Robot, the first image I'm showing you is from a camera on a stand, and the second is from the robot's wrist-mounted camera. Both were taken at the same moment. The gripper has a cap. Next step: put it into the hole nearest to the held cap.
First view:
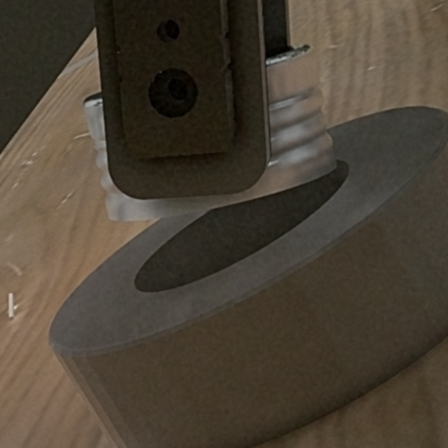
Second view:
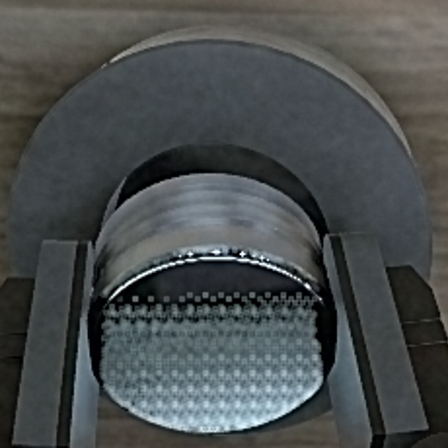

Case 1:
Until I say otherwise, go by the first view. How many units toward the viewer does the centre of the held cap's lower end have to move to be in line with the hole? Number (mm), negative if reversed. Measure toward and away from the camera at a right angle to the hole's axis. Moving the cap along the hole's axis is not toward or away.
0

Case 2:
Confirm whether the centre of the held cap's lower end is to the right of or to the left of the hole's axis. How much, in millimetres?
0 mm

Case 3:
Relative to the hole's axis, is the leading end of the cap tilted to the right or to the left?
left

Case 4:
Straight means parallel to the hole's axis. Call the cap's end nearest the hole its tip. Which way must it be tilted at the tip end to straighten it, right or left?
right

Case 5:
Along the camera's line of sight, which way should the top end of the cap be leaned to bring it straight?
Toward the camera

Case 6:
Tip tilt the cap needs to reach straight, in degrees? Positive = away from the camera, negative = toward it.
+5°
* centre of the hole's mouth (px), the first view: [239, 225]
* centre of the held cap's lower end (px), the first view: [221, 190]
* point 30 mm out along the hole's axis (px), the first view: [142, 55]
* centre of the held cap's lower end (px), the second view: [208, 269]
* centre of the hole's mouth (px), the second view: [214, 254]
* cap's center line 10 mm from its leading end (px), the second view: [210, 311]
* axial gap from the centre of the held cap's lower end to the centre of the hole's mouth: 6 mm
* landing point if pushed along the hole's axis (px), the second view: [212, 255]
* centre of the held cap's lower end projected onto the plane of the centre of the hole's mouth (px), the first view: [240, 224]

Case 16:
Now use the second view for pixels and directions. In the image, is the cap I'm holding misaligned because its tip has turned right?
No

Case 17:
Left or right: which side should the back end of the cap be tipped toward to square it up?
Left
